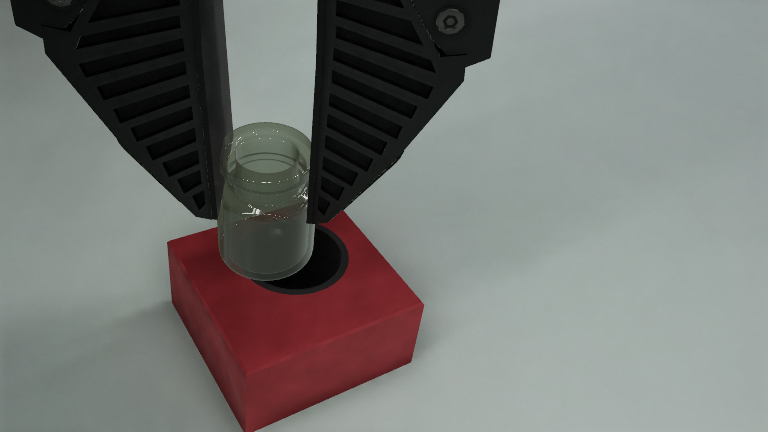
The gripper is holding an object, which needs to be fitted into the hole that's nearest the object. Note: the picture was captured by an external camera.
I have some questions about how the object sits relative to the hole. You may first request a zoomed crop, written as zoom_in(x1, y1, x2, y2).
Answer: zoom_in(150, 100, 400, 350)
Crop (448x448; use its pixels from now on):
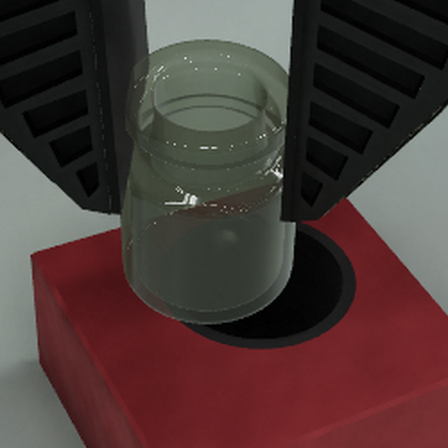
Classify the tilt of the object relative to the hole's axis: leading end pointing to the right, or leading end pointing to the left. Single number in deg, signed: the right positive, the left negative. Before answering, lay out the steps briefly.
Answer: Leading end at (208, 262)
20 mm back along its center line: (209, 147)
If it were straight, that would be at (212, 138)
The difference has a component of 2.7 px to the left
At about 8.52 px/mm, that's 2.7 / 8.52 = 0.3 mm
Its tail end leans asin(0.3 / 20) = 1° that way, so its leading end points to the right
=> 1
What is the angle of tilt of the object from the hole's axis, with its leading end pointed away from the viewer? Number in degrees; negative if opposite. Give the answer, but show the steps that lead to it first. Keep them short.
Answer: Leading end at (208, 262)
20 mm back along its center line: (209, 147)
If it were straight, that would be at (212, 138)
The difference has a component of 8.8 px toward the viewer
At about 5.16 px/mm, that's 8.8 / 5.16 = 1.7 mm
Its tail end leans asin(1.7 / 20) = 5° that way, so its leading end points away from the viewer
=> 5
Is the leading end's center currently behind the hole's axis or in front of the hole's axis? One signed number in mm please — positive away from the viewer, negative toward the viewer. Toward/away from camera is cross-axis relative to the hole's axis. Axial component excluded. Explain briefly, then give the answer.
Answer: Leading end at (208, 262), hole at (258, 277)
Gap along the axis ≈ 4.0 mm
Pushed straight in, it lands at (207, 284)
Its miss has a component of 8.6 px toward the viewer
Scale that way ≈ 5.24 px/mm
Offset = 8.6 / 5.24 = 1.6 mm
=> -1.6
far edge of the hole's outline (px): (260, 222)
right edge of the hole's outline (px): (343, 281)
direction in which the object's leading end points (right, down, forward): [-0.11, 0.70, 0.70]
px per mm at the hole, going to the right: 7.6
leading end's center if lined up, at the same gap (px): (260, 255)
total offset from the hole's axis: 6.7 mm
